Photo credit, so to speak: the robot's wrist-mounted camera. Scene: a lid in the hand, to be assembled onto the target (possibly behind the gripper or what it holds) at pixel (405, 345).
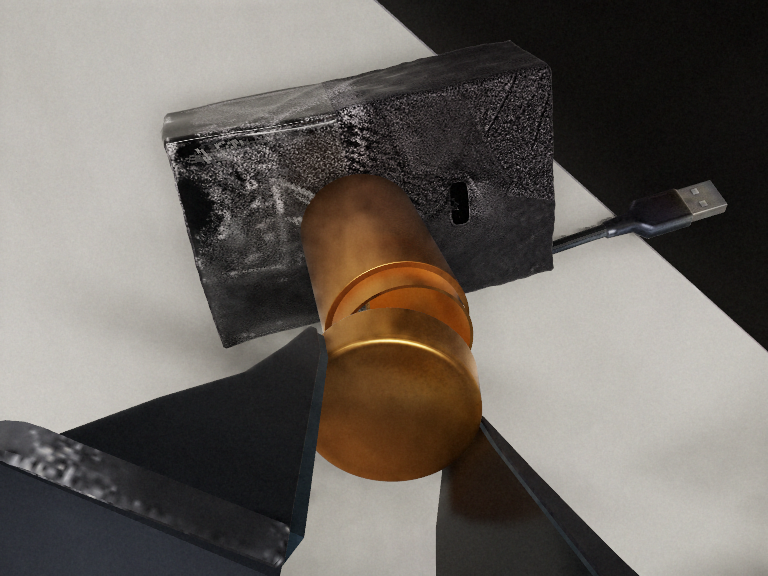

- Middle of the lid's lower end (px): [390, 381]
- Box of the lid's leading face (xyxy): [304, 307, 477, 447]
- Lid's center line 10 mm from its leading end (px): [389, 414]
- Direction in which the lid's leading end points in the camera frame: [0.03, -0.49, 0.87]
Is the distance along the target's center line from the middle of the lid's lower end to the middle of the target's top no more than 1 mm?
No
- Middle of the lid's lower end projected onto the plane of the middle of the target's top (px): [374, 332]
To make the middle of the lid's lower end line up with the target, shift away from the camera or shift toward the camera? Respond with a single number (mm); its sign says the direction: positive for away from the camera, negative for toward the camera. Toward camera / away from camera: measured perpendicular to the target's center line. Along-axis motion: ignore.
+6.2
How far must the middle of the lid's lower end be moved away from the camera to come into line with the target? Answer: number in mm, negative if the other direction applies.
+6.2
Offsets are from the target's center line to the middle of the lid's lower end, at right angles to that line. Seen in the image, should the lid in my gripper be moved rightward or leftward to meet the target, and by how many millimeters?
Rightward, 5.3 mm
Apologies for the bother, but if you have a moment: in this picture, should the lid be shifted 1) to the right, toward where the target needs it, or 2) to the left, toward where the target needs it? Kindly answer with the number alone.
1
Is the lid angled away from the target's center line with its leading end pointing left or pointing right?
Right
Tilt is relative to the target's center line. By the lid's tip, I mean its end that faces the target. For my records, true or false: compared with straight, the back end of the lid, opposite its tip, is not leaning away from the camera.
True
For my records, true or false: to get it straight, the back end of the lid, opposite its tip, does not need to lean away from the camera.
False
